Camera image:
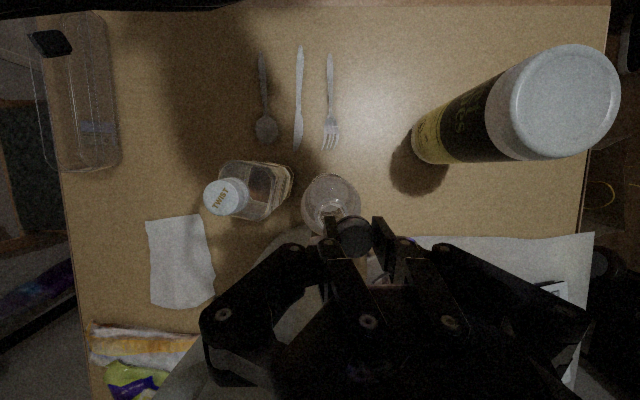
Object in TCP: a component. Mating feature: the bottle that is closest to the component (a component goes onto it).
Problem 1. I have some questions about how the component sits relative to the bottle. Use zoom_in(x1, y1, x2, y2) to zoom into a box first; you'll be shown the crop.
zoom_in(310, 180, 410, 280)
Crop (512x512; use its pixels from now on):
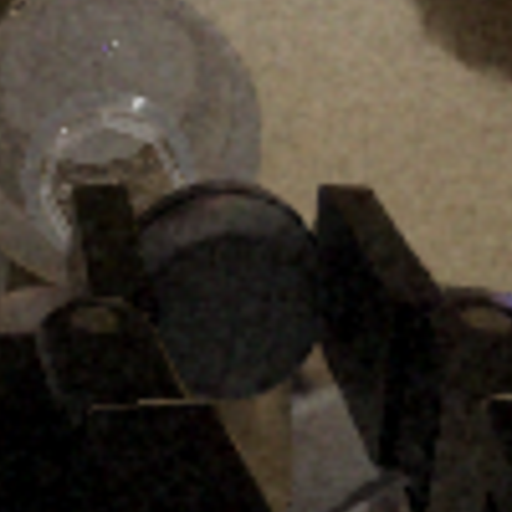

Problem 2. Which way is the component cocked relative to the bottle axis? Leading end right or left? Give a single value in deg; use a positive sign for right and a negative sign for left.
-3.4

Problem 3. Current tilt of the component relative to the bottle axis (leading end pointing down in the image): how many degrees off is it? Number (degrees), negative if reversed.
-10.1

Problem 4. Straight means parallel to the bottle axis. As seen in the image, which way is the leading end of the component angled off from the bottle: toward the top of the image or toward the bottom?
top

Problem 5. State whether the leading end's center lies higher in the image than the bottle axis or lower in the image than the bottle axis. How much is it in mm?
4.7 mm lower

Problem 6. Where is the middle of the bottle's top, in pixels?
(110, 189)

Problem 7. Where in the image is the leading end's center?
(216, 279)

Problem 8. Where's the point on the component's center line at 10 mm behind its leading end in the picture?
(229, 313)

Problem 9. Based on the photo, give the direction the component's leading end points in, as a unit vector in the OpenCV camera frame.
[-0.04, -0.31, 0.95]

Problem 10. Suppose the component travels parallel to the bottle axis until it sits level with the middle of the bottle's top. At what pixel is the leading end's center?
(190, 216)
